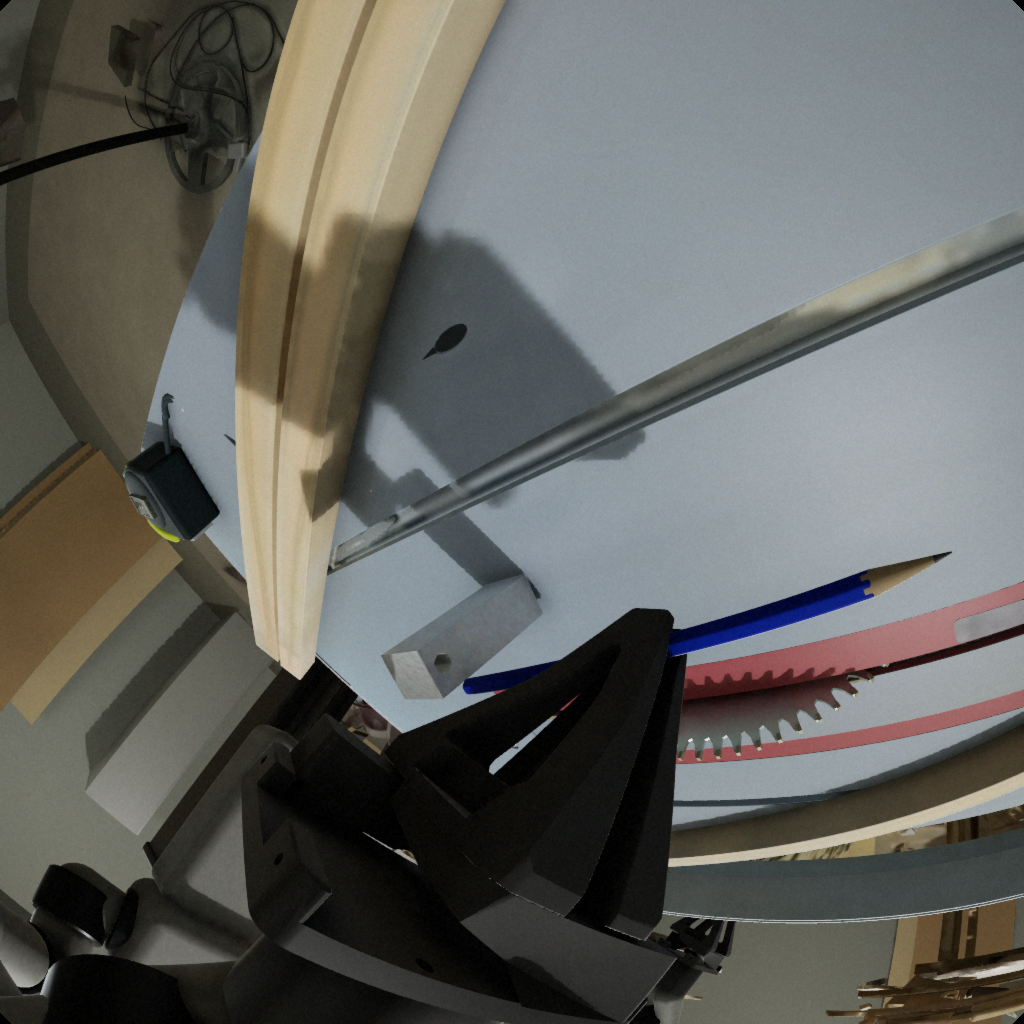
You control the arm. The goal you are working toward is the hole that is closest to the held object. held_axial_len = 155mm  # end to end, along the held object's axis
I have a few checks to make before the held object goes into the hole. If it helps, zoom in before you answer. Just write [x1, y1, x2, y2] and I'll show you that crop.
[400, 650, 520, 770]
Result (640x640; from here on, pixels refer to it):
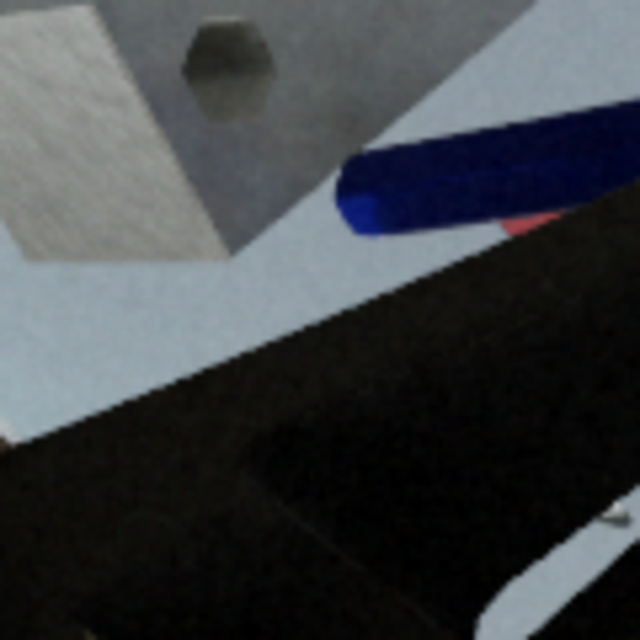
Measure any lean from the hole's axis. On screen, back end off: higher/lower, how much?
Higher, 4°
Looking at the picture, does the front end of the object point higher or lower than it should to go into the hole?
lower
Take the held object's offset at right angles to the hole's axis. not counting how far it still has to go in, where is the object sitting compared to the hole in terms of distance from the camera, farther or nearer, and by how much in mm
farther, 4 mm
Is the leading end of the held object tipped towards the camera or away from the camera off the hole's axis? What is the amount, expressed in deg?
Away, 1 degree
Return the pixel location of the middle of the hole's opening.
[230, 70]
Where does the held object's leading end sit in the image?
[358, 197]
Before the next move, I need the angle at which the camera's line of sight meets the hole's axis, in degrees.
37 degrees
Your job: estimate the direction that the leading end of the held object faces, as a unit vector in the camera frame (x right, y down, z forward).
[-0.68, 0.36, 0.64]
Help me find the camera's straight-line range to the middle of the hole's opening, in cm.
18.6 cm
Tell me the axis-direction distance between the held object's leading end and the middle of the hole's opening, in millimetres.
7 mm
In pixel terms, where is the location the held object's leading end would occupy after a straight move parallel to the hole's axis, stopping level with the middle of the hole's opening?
[290, 200]
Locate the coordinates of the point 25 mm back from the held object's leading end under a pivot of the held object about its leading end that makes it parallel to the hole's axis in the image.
[620, 180]
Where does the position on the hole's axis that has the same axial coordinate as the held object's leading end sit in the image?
[296, 63]
